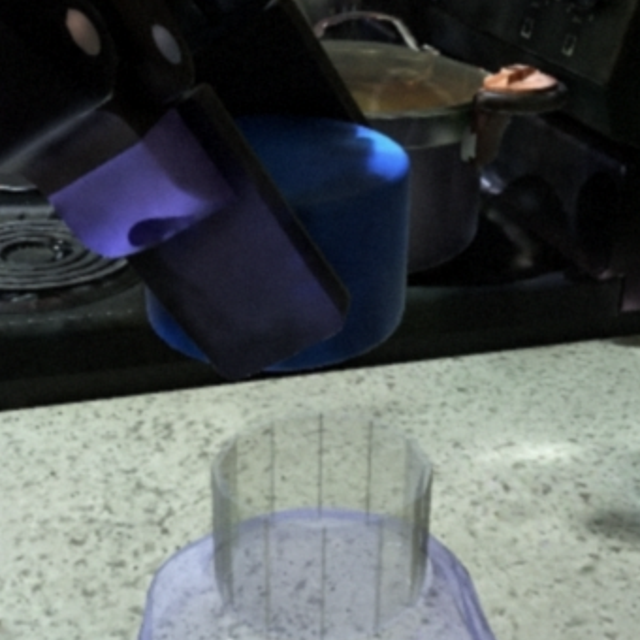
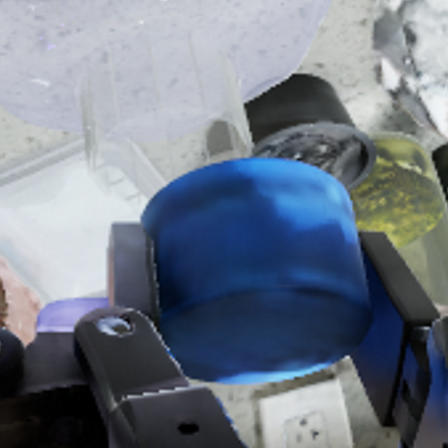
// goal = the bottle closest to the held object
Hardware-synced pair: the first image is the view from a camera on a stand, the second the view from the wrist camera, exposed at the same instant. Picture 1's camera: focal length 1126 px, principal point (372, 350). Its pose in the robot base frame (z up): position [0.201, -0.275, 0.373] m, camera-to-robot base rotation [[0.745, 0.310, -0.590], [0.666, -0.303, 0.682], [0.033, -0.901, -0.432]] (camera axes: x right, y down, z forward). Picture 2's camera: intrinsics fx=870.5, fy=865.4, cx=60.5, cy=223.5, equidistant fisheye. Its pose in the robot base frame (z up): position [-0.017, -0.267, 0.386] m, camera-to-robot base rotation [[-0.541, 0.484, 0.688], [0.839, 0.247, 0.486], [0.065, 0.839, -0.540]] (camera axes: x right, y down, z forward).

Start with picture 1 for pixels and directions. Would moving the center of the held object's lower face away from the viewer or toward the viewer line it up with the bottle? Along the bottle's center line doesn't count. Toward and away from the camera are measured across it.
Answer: toward
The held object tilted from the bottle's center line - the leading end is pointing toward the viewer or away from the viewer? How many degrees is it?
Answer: 4° away
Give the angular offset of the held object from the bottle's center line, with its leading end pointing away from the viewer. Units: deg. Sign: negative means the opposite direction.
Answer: +4
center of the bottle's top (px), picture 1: (322, 464)
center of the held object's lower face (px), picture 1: (276, 309)
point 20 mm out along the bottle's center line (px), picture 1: (324, 355)
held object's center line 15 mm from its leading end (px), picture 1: (275, 226)
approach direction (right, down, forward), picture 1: [-0.03, 0.90, 0.43]
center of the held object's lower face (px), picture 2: (245, 217)
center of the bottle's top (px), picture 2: (170, 160)
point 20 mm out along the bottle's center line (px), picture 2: (183, 239)
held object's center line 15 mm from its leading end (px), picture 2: (253, 286)
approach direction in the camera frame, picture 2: [-0.07, -0.84, 0.54]
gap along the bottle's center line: 22.1 mm
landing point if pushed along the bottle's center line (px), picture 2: (225, 129)
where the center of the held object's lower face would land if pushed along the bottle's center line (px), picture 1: (277, 426)
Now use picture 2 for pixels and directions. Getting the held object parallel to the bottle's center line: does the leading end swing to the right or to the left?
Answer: left
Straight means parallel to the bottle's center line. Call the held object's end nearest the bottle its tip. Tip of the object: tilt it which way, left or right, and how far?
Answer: 4° to the left
